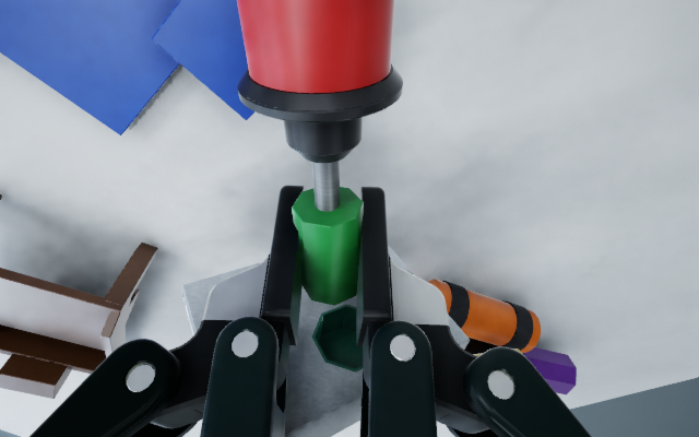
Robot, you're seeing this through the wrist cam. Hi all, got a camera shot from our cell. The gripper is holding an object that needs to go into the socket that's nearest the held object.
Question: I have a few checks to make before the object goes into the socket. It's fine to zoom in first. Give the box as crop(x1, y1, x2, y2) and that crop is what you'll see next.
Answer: crop(170, 100, 490, 420)
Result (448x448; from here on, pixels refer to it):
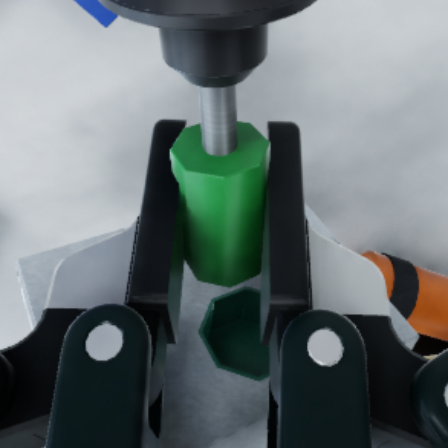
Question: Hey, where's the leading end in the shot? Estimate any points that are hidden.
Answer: (226, 254)
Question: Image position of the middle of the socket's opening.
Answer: (251, 329)
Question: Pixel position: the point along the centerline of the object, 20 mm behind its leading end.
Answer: (222, 180)
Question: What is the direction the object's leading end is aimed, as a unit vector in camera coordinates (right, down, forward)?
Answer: [0.01, 0.78, 0.63]
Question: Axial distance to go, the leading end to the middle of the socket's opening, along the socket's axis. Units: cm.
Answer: 1.73 cm
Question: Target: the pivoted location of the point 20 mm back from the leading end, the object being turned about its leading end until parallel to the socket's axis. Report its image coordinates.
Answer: (236, 181)
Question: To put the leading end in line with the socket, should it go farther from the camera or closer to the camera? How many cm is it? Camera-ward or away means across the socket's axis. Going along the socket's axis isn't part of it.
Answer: 0.46 cm closer
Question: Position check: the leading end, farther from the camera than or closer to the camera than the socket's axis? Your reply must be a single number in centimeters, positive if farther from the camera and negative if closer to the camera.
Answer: 0.46
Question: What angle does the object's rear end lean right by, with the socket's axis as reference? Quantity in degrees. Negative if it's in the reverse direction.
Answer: -7.7
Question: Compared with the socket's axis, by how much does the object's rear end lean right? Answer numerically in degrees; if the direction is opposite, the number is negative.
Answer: -7.7
